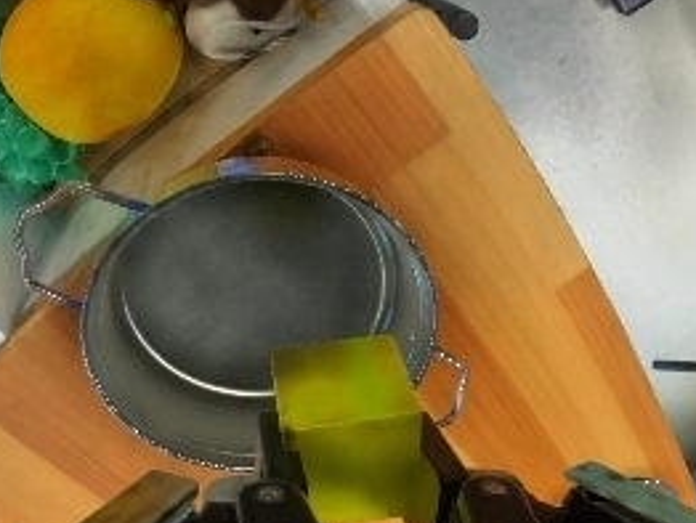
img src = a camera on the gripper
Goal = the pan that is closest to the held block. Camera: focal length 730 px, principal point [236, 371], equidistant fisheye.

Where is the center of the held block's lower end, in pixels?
[334, 392]
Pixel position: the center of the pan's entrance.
[262, 343]
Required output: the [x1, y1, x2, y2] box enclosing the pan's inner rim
[87, 181, 432, 467]
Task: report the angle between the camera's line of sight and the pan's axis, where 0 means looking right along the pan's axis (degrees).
35
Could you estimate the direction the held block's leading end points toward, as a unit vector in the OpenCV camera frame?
[-0.05, -0.59, 0.81]
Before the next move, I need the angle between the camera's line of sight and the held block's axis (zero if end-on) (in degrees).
39
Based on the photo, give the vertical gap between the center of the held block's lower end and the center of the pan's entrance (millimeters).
29.3
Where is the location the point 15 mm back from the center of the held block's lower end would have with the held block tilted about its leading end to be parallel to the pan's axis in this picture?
[344, 434]
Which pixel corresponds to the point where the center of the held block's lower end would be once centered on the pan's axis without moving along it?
[270, 412]
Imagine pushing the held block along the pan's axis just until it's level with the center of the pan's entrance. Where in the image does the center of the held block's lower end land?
[318, 325]
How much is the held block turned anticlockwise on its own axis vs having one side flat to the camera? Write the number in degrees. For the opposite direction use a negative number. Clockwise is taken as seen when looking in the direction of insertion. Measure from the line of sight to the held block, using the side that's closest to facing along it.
-8
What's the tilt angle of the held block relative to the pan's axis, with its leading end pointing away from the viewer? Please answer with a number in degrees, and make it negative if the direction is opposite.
1
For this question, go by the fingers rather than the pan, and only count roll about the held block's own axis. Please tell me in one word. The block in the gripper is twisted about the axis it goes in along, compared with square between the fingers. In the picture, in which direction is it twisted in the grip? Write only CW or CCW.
CCW
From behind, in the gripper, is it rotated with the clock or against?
against
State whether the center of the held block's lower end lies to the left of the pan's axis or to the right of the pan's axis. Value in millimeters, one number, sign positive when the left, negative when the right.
-15.9
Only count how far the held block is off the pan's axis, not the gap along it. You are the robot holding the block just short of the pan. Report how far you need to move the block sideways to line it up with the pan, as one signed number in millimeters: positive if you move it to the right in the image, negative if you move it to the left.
-15.9 mm
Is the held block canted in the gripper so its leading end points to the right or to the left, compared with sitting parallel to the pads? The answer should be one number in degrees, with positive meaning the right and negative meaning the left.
-1
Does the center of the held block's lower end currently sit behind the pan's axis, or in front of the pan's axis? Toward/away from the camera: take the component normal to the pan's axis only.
In front
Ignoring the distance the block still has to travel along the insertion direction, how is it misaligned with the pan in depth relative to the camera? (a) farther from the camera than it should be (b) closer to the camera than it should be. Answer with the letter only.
b
